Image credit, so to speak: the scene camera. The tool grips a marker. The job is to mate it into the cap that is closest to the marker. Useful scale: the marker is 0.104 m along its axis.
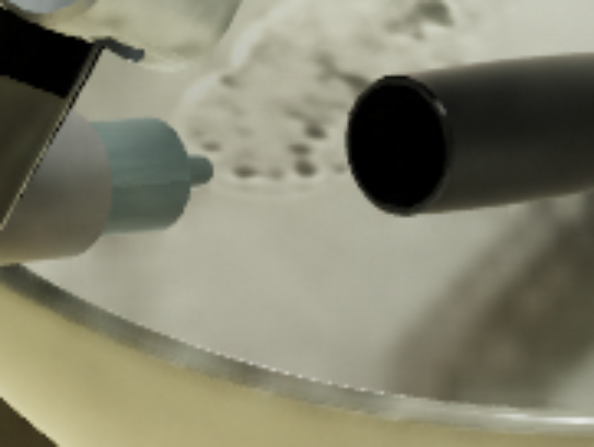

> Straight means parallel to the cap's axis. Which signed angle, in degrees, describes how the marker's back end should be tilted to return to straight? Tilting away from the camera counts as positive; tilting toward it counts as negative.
-4°
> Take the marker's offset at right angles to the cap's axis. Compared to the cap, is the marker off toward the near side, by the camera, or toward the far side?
Toward the near side, 5.3 mm.
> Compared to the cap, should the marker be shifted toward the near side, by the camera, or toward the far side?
Toward the far side, 5.3 mm.
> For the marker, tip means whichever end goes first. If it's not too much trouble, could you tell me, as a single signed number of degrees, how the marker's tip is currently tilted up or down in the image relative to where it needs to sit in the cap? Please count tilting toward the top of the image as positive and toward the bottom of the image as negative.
-2°
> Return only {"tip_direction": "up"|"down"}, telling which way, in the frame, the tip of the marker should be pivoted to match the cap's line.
{"tip_direction": "up"}
